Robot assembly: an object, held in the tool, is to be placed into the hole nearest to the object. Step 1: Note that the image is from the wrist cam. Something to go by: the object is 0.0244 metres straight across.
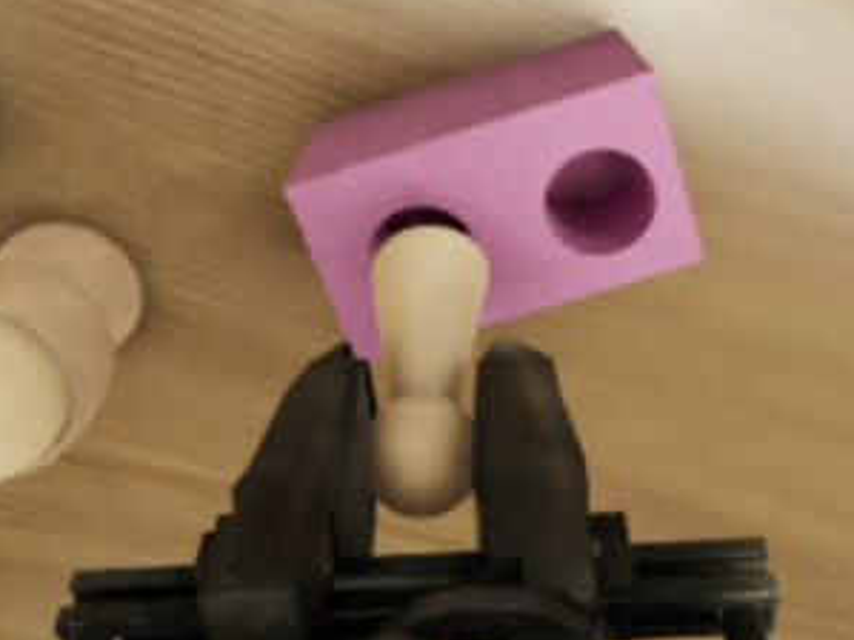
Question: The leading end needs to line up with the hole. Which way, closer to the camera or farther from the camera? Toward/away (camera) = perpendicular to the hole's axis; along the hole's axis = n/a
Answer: farther
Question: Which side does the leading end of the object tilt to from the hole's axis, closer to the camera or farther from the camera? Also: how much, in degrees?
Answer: 14° closer
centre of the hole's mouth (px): [422, 258]
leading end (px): [430, 273]
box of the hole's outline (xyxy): [367, 206, 478, 309]
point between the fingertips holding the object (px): [425, 389]
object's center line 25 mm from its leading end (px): [426, 353]
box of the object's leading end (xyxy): [372, 225, 488, 317]
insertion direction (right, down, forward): [-0.03, -0.34, 0.94]
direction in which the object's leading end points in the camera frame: [-0.03, -0.56, 0.83]
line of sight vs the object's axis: 37°
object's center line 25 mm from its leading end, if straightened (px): [427, 326]
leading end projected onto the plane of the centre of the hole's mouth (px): [432, 243]
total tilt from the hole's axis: 14°
